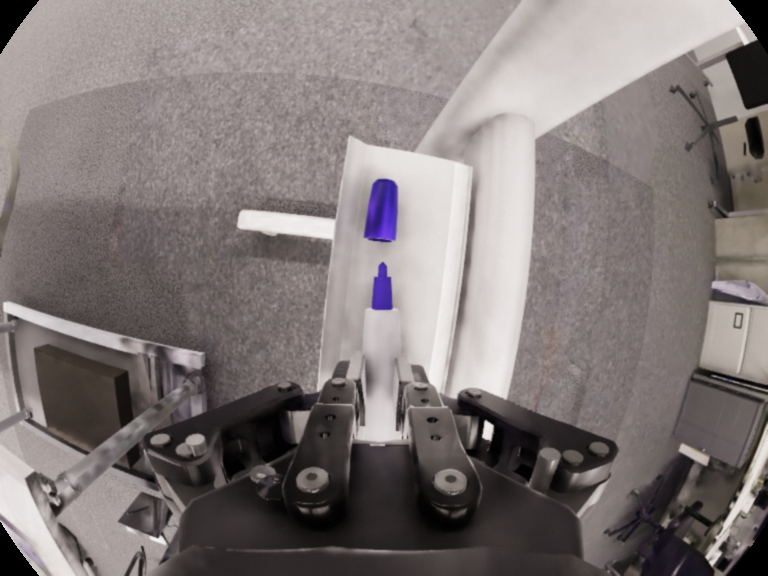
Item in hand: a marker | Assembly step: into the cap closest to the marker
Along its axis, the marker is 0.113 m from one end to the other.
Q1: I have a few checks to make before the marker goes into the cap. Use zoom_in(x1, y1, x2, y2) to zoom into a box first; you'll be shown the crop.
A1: zoom_in(310, 230, 440, 360)
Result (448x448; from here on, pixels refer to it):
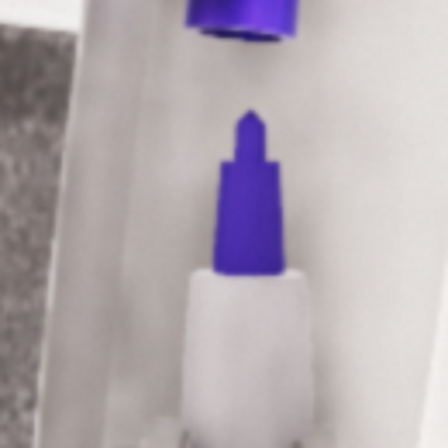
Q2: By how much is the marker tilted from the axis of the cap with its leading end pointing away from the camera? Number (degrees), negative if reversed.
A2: 0
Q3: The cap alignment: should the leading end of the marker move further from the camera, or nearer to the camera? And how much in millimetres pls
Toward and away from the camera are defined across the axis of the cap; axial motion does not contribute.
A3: Can't tell exactly from this view: somewhere between 11.0 mm nearer and 7.0 mm further. A closer look or another angle would help.
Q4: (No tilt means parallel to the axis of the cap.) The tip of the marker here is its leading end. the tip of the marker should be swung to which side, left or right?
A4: right
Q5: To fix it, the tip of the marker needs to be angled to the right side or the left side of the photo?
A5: It needs to be angled to the right side.
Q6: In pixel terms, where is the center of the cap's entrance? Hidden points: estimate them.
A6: (240, 35)
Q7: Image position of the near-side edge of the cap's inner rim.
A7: (240, 30)
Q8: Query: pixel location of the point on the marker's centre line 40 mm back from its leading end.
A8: (247, 402)
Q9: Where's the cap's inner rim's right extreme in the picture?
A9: (284, 39)
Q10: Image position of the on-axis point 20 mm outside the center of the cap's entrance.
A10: (225, 183)
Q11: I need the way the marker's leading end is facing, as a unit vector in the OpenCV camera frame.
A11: [0.01, -1.00, -0.05]
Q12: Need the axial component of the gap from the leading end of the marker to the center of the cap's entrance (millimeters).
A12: 9.7 mm
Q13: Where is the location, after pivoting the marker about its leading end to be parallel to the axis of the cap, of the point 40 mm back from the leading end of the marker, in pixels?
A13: (222, 401)
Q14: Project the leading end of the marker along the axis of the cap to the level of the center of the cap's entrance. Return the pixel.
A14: (258, 36)
